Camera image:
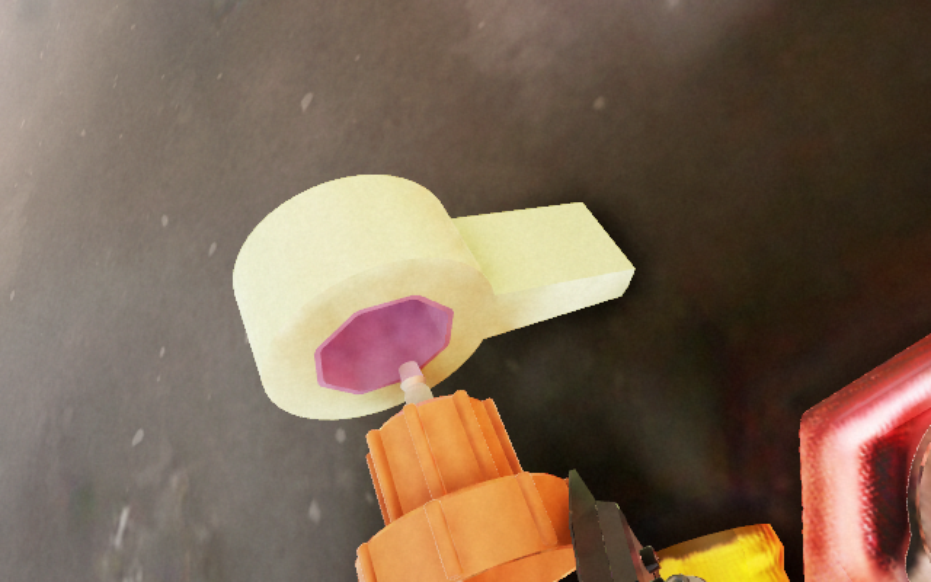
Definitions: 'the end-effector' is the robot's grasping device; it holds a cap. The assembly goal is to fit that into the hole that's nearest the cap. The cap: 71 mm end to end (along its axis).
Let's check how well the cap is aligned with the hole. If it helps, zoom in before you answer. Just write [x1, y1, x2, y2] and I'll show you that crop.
[180, 92, 670, 582]
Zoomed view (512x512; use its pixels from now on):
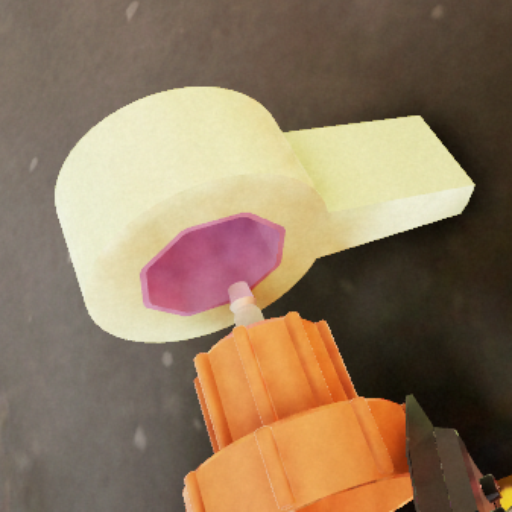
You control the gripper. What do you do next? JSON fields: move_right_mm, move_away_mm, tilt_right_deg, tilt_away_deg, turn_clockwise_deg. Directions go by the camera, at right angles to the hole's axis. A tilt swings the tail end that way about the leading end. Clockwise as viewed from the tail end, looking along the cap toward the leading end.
{"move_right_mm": -3.6, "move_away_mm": -7.8, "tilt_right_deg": 5, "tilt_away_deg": -2, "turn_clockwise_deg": 0}
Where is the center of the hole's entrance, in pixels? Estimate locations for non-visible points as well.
[215, 267]
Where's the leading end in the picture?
[237, 287]
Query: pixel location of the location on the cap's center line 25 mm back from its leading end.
[263, 360]
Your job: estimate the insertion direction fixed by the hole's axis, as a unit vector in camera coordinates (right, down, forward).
[-0.41, -0.72, 0.56]
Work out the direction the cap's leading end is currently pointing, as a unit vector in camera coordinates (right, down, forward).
[-0.34, -0.77, 0.54]
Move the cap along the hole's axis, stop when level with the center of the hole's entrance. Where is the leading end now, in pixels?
[231, 275]
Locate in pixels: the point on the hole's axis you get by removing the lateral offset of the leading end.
[220, 280]
